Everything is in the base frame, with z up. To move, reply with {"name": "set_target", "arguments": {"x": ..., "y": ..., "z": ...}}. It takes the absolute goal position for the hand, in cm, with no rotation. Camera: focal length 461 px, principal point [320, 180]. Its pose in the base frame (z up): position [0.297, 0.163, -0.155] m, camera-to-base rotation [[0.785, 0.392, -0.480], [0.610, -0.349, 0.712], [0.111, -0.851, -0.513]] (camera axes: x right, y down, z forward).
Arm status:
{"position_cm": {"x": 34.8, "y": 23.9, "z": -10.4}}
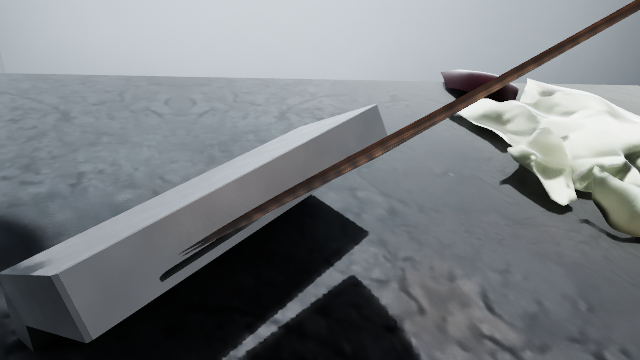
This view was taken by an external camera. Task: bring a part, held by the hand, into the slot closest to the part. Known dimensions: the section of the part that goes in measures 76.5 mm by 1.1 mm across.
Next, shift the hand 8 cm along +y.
{"name": "set_target", "arguments": {"x": 34.8, "y": 31.9, "z": -10.4}}
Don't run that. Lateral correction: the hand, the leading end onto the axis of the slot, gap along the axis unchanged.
{"name": "set_target", "arguments": {"x": 34.8, "y": 23.6, "z": -10.5}}
